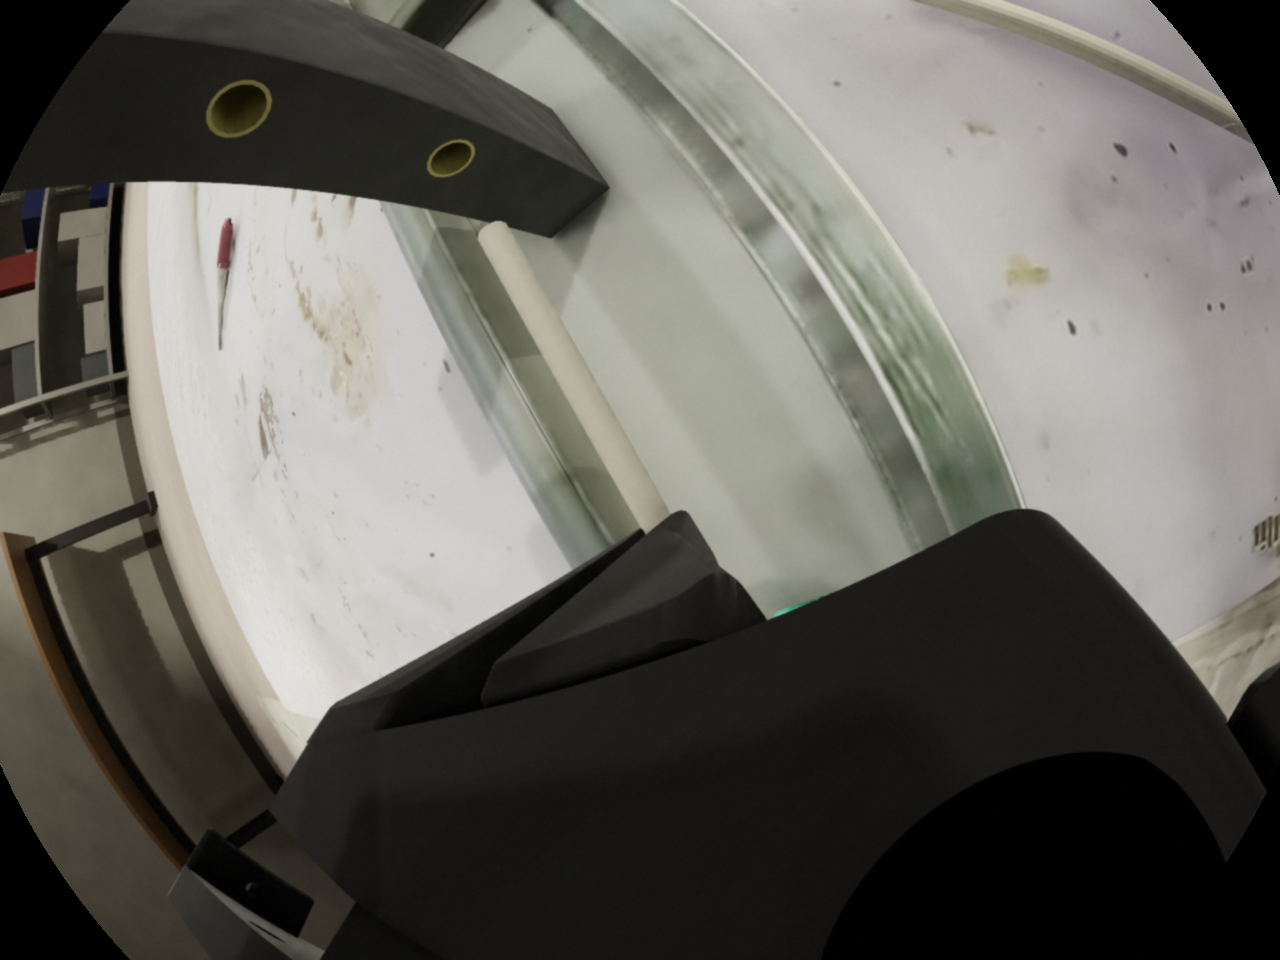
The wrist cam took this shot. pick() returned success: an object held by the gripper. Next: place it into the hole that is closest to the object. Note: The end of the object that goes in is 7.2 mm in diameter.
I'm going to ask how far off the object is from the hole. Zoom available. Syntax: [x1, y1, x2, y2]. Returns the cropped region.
[370, 100, 610, 340]
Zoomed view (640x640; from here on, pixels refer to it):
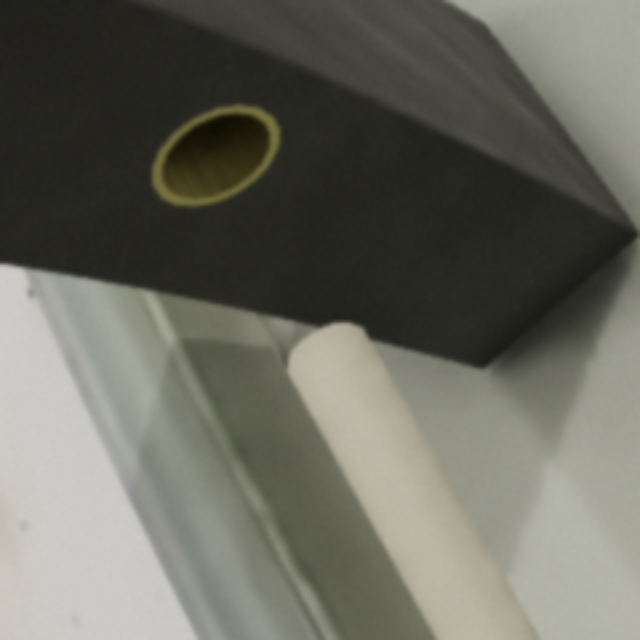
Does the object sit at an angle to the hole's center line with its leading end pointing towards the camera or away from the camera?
towards
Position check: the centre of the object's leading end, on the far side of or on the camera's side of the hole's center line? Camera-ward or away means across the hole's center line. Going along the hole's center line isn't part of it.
far side
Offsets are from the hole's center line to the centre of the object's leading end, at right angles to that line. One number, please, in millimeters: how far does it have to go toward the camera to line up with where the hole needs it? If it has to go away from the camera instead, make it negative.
+8.8 mm
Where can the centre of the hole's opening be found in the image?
x=216, y=156
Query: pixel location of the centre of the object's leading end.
x=322, y=345
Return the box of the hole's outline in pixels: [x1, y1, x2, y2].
[162, 113, 270, 198]
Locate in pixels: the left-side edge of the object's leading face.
x=285, y=367
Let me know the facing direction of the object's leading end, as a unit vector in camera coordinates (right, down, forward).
[-0.49, -0.86, -0.15]
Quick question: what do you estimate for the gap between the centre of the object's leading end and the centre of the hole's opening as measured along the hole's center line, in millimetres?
17.6
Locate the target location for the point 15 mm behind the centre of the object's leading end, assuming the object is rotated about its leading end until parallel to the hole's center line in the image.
x=398, y=479
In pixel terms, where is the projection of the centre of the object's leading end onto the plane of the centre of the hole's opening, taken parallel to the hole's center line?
x=247, y=211
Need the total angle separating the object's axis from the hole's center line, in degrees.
8
